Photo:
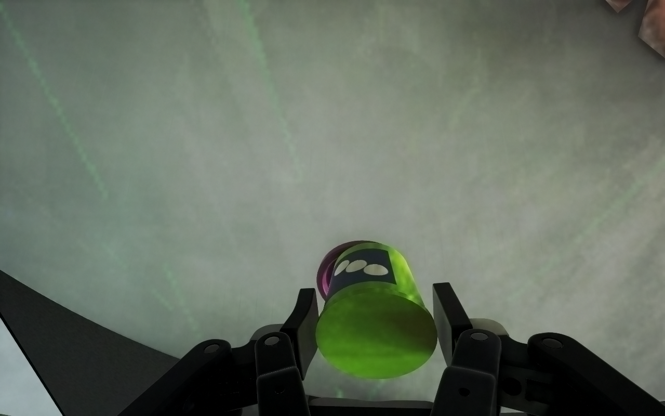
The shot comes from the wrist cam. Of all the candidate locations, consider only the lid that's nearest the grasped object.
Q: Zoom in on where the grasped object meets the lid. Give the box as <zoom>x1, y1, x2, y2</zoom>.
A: <zoom>270, 140, 500, 370</zoom>
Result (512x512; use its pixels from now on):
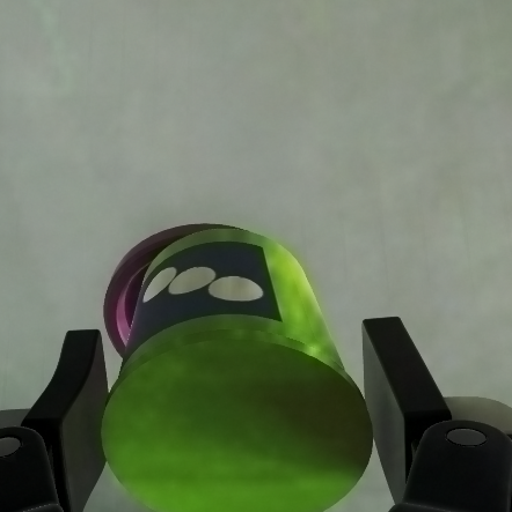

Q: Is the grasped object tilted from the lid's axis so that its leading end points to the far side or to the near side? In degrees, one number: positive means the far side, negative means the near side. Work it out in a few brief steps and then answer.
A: If it were straight, the grasped object would be seen about 37° from end-on
It's seen about 35° from end-on
Its rear end leans 37 - 35 = 2° to the near side, so its leading end points to the far side
Answer: 2

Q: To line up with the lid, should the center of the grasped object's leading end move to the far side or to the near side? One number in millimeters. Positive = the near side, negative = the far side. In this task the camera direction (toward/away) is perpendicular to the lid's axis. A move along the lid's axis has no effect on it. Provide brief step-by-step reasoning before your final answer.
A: Leading end at (224, 292), lid at (206, 323)
Gap along the axis ≈ 2.3 mm
Pushed straight in, it lands at (224, 286)
Its miss has a component of 39.1 px to the near side
Scale that way ≈ 3.41 px/mm
Offset = 39.1 / 3.41 = 11.5 mm
Answer: -11.5

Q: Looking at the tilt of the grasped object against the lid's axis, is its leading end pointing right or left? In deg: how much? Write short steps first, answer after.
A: Leading end at (224, 292)
30 mm back along its center line: (224, 381)
If it were straight, that would be at (211, 384)
The difference has a component of 12.7 px right
At about 5.17 px/mm, that's 12.7 / 5.17 = 2.5 mm
Its rear end leans asin(2.5 / 30) = 5° that way, so its leading end points left
Answer: Left, 5°
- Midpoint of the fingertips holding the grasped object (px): (234, 363)
